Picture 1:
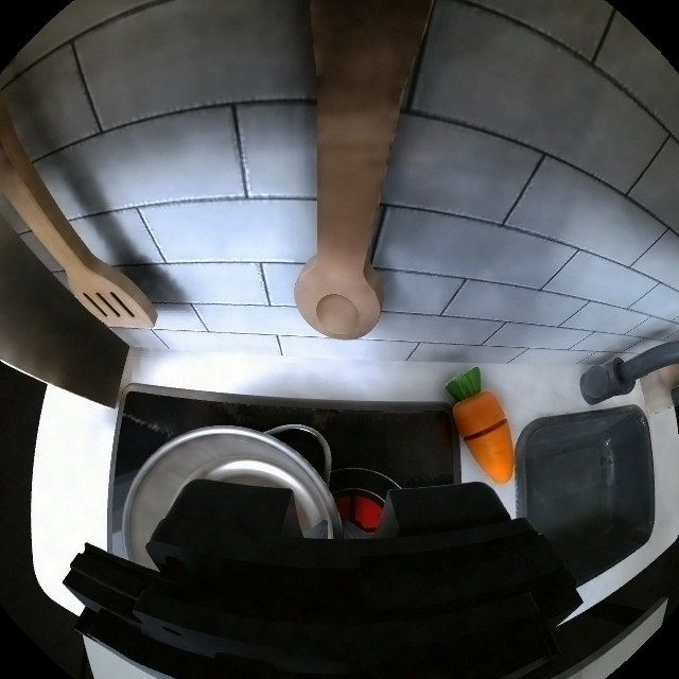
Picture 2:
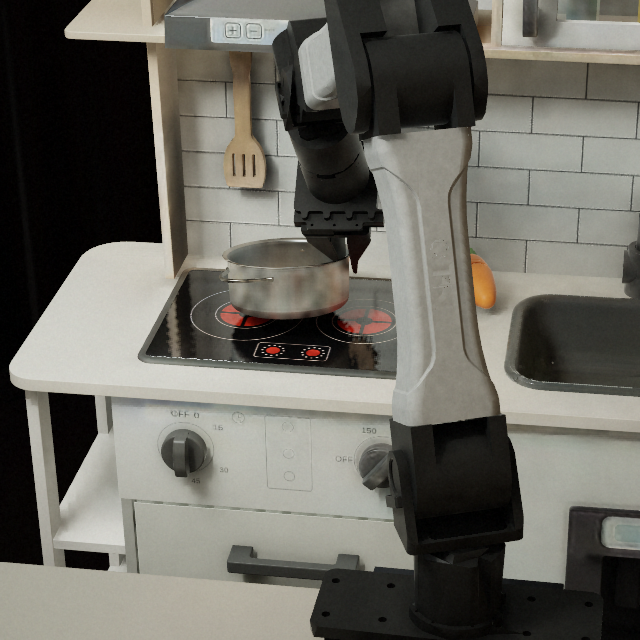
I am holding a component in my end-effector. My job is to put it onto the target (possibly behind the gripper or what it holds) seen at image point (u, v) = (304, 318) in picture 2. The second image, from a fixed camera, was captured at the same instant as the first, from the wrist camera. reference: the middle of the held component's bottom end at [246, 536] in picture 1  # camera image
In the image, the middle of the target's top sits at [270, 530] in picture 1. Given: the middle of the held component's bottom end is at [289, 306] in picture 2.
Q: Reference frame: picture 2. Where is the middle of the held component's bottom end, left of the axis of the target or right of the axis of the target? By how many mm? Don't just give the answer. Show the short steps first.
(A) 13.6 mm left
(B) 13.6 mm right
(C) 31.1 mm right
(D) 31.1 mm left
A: Leading end at [289, 306], target at [304, 318]
Gap along the axis ≈ 13.5 mm
Pushed straight on, it lands at [290, 319]
Its miss has a component of 14.4 px left
Scale that way ≈ 1.06 px/mm
Offset = 14.4 / 1.06 = 13.6 mm
=> A
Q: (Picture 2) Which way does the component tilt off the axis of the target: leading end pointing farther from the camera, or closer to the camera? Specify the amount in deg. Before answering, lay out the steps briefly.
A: Leading end at [289, 306]
50 mm back along its center line: [287, 254]
If it were straight, that would be at [288, 258]
The difference has a component of 4.8 px farther from the camera
At about 0.46 px/mm, that's 4.8 / 0.46 = 10.4 mm
Its back end leans asin(10.4 / 50) = 12° that way, so its leading end points closer to the camera
=> closer, 12°
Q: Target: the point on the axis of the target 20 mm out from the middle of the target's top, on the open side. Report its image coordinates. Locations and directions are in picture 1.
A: [265, 536]
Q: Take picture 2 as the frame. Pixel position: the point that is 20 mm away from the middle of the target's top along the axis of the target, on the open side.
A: [304, 299]
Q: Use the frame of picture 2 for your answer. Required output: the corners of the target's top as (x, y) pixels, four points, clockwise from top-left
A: [189, 269], [454, 284], [433, 374], [143, 355]
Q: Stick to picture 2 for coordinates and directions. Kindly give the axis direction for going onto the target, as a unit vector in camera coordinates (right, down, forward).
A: [0.02, 0.89, 0.46]
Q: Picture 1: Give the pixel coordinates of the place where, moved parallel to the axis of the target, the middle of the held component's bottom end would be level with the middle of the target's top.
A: [251, 532]
